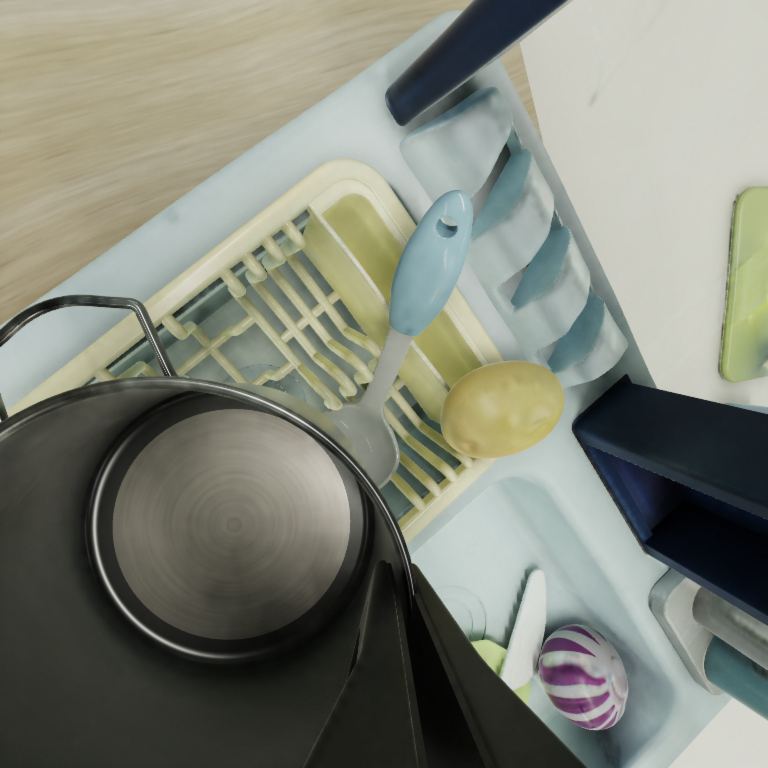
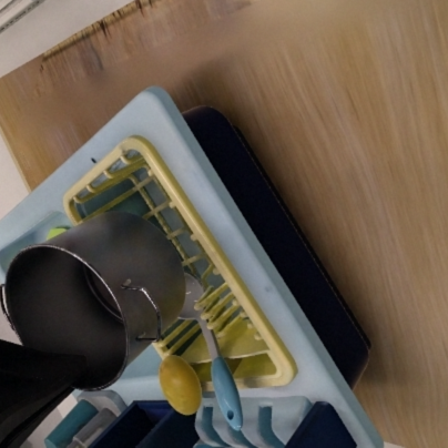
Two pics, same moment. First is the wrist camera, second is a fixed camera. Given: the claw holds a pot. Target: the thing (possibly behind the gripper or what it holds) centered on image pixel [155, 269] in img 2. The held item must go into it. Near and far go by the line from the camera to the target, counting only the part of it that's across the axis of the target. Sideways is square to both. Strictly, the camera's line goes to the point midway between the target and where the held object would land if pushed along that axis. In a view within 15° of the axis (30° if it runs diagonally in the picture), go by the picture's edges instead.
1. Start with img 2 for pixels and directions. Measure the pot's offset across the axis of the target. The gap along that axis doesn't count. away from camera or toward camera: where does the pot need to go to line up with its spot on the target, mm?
toward camera, 2 mm
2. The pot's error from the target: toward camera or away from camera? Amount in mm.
Away from camera, 2 mm.
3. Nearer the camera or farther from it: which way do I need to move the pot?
Nearer the camera.
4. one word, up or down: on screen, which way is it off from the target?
up
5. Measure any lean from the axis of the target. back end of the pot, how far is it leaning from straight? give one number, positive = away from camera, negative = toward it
-16.1°
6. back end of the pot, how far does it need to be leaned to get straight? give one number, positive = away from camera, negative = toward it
+16.1°
